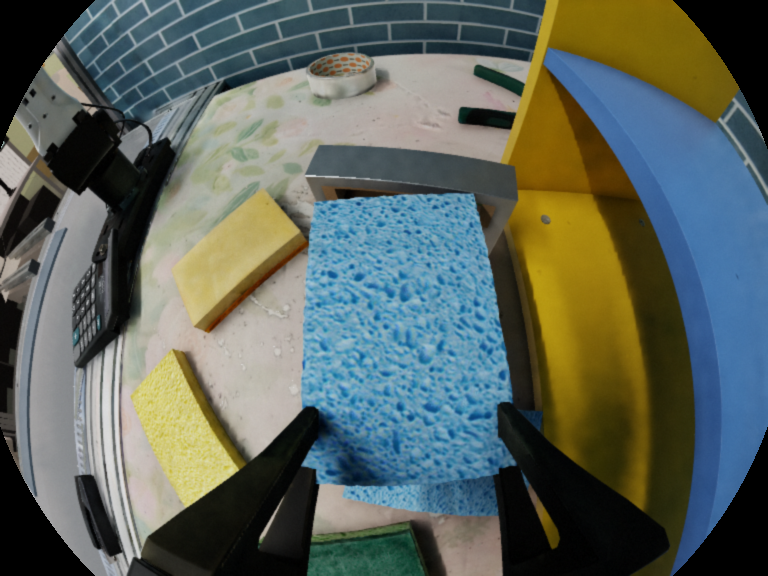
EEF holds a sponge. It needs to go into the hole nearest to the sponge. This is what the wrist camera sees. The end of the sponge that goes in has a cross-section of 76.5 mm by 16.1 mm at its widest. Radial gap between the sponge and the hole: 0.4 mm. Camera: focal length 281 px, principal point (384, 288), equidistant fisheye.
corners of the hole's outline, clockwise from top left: (334, 188), (482, 206), (475, 224), (340, 206)

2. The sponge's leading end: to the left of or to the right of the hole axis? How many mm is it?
left, 6.2 mm
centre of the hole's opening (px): (406, 204)
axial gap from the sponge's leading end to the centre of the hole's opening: 8.6 mm

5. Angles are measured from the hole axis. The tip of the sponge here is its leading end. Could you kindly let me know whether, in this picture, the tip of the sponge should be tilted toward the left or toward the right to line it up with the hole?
The tip should be tilted toward the right.
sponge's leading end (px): (394, 204)
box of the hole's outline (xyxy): [334, 188, 482, 224]
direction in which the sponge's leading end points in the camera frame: [-0.04, -0.92, 0.39]
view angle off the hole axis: 53°
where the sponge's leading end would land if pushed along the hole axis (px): (397, 191)
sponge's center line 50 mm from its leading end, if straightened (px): (372, 302)

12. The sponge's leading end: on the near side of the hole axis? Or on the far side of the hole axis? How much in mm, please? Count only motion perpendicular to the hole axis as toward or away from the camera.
near side, 9.2 mm

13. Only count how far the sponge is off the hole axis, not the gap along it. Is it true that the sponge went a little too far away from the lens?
No
